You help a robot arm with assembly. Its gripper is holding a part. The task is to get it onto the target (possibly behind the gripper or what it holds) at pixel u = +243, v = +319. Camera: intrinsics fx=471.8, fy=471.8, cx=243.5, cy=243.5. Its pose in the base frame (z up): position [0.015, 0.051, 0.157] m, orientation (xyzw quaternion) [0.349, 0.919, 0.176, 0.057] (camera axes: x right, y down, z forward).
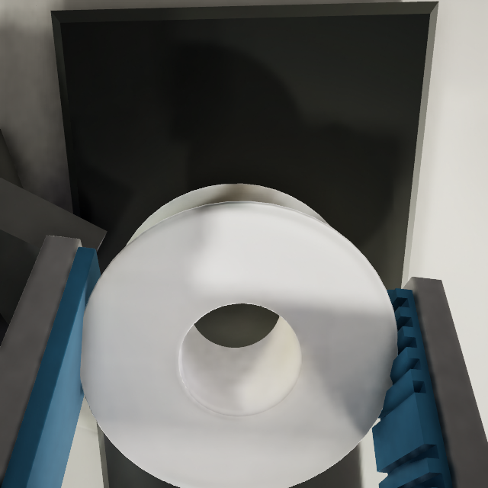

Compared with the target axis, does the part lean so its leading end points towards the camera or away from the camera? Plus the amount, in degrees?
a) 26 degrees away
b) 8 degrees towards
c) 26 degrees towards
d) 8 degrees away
d
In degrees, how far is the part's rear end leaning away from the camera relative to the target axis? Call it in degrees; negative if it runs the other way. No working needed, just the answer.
-8
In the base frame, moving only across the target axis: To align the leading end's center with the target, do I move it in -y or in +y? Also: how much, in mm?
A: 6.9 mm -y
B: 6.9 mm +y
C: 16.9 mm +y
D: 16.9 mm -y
C
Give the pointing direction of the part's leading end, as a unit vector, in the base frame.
[0.11, 0.08, -0.99]
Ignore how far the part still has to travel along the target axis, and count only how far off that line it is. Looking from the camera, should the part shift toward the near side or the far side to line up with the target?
Far side
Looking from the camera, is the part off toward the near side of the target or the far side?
Near side
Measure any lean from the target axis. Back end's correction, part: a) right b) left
b
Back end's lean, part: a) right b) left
a
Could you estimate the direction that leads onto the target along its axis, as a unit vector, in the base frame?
[0.00, 0.00, -1.00]
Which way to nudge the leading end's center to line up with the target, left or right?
Right
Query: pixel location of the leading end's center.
[235, 305]
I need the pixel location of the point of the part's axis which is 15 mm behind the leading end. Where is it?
[237, 331]
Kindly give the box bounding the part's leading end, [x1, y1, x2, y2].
[112, 183, 355, 412]
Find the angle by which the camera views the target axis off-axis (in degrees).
30
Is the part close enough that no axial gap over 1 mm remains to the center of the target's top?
No
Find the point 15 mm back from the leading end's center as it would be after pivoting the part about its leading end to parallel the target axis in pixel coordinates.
[235, 340]
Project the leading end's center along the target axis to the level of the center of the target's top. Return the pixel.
[235, 258]
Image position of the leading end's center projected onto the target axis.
[245, 376]
